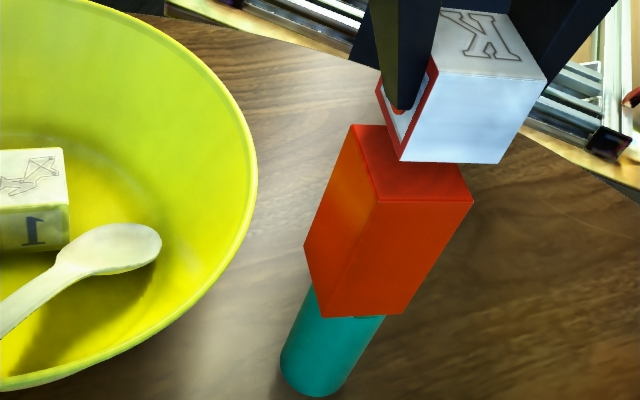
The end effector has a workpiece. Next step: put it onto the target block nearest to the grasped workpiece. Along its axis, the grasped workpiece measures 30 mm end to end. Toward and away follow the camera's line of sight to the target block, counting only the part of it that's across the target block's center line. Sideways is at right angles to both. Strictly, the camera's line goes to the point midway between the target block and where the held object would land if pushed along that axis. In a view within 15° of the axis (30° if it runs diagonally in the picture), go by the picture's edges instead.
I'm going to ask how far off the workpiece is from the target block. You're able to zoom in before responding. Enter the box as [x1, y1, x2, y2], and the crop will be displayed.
[300, 0, 580, 280]
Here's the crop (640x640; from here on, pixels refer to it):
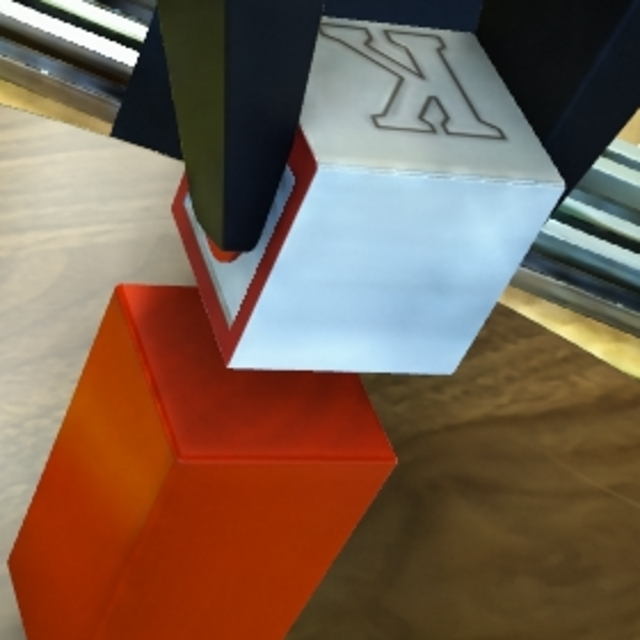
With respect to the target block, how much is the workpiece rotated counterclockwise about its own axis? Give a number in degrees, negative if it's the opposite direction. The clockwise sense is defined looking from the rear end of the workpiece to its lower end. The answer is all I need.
-1.5
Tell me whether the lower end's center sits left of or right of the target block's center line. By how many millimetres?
right, 1.1 mm
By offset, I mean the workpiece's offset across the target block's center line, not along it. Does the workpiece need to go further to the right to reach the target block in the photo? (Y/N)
N
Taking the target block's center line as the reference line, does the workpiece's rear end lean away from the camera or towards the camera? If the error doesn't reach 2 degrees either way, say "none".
none
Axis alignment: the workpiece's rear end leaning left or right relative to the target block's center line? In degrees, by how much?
left, 1.4 degrees
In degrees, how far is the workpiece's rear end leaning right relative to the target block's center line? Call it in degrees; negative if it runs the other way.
-1.4
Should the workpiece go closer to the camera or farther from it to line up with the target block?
Closer
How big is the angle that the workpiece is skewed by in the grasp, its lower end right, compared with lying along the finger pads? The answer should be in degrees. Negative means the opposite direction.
-0.5
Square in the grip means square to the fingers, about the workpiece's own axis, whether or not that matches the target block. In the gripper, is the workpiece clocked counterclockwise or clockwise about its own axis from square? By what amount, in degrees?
clockwise, 1.1 degrees
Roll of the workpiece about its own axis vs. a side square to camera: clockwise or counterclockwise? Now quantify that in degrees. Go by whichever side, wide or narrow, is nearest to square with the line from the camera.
counterclockwise, 34.2 degrees
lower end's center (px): [307, 291]
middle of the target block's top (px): [256, 368]
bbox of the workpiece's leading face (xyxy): [168, 208, 452, 378]
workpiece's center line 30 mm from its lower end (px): [403, 94]
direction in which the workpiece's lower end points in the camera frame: [-0.23, 0.65, 0.73]
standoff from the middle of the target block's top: 5.3 mm
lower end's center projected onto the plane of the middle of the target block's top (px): [291, 321]
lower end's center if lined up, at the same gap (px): [272, 338]
